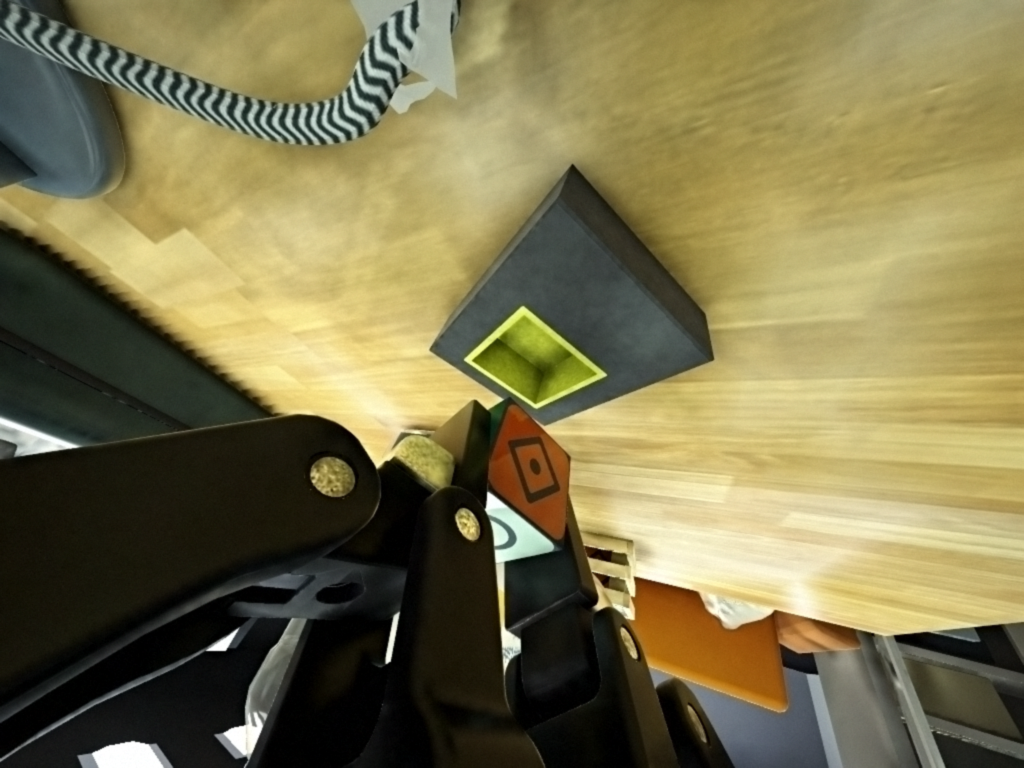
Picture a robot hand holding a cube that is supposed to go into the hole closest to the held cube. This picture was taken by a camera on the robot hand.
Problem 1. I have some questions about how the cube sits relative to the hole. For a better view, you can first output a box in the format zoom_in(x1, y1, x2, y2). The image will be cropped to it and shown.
zoom_in(380, 140, 760, 520)
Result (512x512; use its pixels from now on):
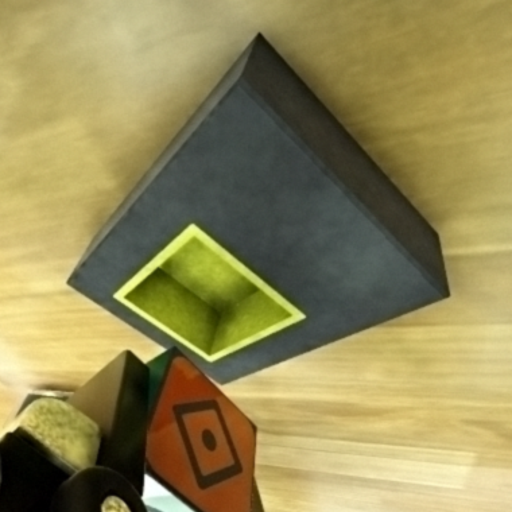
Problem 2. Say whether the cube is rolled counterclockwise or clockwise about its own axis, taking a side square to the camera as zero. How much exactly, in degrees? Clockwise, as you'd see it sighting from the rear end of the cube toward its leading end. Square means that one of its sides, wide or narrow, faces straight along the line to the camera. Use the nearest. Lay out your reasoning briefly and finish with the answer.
Across its leading end, its midline runs from [129, 372] to [210, 445]
Square to the camera, that would run from [115, 393] to [230, 428]
So it's rolled about 36° clockwise
Answer: 36° clockwise
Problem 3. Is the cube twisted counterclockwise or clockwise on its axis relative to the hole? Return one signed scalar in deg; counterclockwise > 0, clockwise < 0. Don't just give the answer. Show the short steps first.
Across its leading end, its midline runs from [129, 372] to [210, 445]
Matched to the hole, that would run from [125, 375] to [215, 443]
So it's rolled about 6° clockwise
Answer: -6
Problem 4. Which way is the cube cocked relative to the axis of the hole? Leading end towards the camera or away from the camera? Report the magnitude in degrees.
16° away
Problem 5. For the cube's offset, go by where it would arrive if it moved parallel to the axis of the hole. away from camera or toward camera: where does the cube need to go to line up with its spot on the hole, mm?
toward camera, 10.4 mm
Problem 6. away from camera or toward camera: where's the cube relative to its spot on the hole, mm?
away from camera, 10.4 mm
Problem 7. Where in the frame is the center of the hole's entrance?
[203, 305]
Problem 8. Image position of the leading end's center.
[172, 410]
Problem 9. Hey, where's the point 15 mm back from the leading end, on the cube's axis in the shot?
[156, 462]
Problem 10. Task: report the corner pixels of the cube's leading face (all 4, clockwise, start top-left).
[91, 395], [175, 344], [257, 426], [170, 461]
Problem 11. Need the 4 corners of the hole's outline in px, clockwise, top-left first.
[122, 297], [194, 235], [293, 315], [209, 356]
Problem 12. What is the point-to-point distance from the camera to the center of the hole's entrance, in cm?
10.4 cm
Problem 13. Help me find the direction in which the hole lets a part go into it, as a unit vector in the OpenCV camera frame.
[0.26, -0.77, 0.59]
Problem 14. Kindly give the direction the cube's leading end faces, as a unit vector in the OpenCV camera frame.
[0.21, -0.58, 0.79]
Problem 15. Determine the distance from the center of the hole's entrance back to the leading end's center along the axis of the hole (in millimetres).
25.7
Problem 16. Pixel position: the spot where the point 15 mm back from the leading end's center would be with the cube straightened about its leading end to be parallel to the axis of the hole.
[154, 470]
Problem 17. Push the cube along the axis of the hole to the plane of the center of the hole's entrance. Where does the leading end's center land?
[196, 329]
